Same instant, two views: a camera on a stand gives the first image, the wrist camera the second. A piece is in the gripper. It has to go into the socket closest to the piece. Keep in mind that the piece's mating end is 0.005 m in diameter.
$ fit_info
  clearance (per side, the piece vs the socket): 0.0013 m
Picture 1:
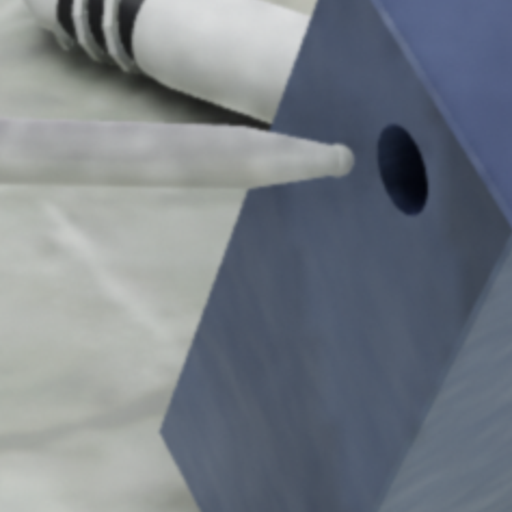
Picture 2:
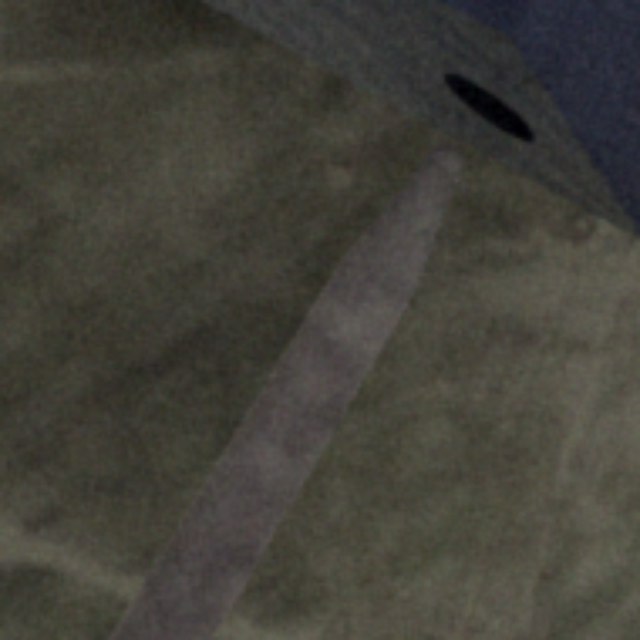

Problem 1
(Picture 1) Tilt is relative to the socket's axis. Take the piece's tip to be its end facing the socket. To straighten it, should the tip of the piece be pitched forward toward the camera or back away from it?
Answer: The tip should be pitched forward toward the camera.
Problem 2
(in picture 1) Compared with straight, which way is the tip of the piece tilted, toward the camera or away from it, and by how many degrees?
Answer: Away from the camera, 6°
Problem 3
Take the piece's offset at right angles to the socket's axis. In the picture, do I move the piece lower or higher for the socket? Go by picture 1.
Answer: Move it lower in the picture.
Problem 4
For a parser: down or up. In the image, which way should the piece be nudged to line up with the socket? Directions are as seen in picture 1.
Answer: down
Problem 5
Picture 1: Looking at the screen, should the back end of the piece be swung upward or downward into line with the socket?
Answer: downward
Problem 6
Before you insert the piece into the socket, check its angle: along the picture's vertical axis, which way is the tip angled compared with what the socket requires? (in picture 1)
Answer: Down
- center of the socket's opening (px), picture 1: (402, 170)
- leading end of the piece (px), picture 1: (351, 160)
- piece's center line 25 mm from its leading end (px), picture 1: (71, 153)
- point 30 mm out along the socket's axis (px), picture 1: (68, 265)
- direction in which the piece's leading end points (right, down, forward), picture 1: [0.86, 0.01, 0.51]
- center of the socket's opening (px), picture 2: (489, 108)
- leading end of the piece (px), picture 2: (453, 149)
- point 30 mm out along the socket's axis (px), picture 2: (216, 480)
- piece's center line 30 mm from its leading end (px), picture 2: (211, 553)
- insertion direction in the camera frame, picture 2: [0.55, -0.78, 0.29]
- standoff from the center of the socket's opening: 4.1 mm
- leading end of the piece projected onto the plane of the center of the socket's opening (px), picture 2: (489, 100)
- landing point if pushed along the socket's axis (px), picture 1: (395, 148)
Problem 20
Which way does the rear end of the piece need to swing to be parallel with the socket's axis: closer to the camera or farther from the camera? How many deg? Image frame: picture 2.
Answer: farther, 15 deg
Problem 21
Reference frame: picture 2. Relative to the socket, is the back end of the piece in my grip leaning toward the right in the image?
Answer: Yes
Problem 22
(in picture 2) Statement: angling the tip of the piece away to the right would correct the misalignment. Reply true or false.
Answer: true
